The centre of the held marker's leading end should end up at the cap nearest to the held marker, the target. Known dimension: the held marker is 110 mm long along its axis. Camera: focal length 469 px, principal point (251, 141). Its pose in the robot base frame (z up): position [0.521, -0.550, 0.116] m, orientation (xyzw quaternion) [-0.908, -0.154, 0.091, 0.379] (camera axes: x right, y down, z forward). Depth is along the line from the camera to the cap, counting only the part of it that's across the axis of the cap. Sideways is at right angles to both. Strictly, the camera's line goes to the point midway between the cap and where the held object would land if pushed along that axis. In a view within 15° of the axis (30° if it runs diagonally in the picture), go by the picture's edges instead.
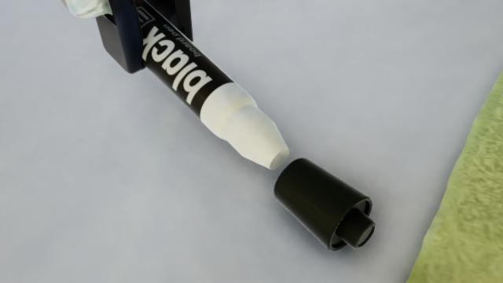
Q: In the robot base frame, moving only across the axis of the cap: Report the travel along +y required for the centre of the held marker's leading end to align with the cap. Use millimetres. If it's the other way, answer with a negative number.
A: -0.2
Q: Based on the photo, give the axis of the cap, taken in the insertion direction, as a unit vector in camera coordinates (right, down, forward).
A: [0.66, 0.50, -0.56]
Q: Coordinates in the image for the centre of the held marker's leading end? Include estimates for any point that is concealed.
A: (279, 159)
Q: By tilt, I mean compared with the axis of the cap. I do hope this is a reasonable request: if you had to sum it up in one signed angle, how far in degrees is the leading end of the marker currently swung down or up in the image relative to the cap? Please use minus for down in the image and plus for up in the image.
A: -6°
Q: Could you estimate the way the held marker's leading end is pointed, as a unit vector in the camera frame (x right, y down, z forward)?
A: [0.64, 0.62, -0.45]
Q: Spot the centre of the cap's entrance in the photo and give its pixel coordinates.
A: (292, 179)
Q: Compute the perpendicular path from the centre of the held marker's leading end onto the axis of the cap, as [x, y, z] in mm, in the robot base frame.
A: [-0.1, -0.2, -4.1]
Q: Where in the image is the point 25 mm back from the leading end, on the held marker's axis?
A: (228, 110)
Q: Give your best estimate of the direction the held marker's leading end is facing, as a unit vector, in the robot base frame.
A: [0.86, -0.49, -0.16]
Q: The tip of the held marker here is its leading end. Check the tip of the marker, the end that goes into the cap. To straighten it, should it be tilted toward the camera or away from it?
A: Toward the camera
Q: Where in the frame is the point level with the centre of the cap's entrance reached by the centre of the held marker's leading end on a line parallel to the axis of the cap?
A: (293, 169)
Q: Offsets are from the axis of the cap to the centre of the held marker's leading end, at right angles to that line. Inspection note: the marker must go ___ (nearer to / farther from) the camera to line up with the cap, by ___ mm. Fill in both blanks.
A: Farther from, 3.3 mm
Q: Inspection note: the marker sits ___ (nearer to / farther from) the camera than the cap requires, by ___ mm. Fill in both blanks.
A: Nearer to, 3.3 mm
